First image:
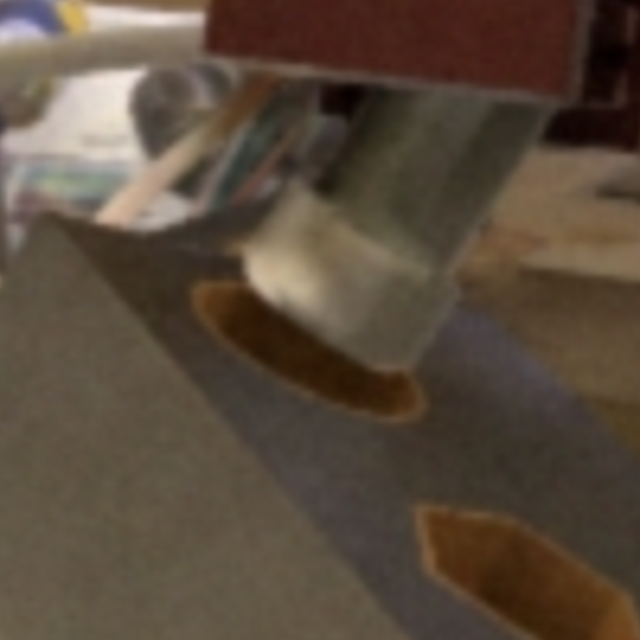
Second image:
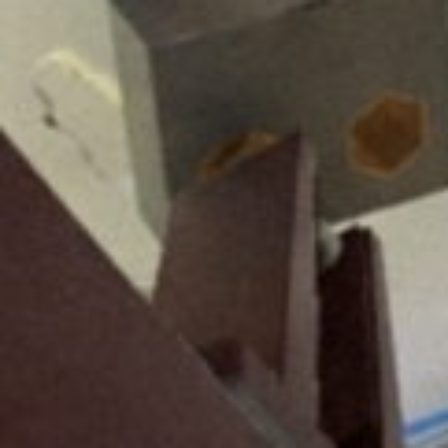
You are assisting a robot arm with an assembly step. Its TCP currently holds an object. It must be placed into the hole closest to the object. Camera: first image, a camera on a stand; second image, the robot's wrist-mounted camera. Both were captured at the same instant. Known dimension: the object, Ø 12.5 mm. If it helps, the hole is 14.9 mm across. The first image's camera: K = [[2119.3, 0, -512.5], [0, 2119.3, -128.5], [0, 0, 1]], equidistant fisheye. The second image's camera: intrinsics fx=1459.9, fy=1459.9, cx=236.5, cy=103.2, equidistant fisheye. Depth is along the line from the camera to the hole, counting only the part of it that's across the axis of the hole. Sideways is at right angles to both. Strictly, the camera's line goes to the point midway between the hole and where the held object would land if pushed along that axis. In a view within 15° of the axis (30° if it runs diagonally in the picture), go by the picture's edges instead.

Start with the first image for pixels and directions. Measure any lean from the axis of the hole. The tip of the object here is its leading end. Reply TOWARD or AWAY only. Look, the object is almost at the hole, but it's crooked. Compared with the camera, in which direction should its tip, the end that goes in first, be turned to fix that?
AWAY

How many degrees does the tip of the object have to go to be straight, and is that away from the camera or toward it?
9°, away from the camera

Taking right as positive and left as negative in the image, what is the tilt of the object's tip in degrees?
-6°
